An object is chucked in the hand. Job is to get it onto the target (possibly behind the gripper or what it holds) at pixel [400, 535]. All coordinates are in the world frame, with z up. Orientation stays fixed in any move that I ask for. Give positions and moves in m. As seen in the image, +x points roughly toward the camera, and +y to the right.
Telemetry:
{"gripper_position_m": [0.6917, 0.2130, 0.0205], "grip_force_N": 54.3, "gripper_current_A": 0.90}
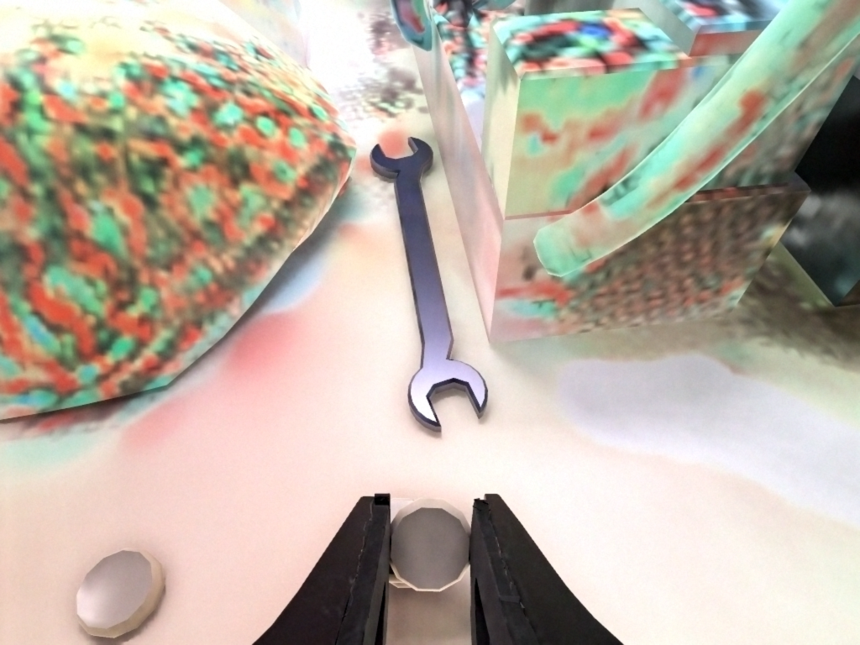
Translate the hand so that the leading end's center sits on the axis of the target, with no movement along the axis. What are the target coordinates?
[0.6890, 0.2072, 0.0205]

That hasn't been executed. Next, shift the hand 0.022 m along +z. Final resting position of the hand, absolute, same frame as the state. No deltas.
[0.6917, 0.2130, 0.0425]
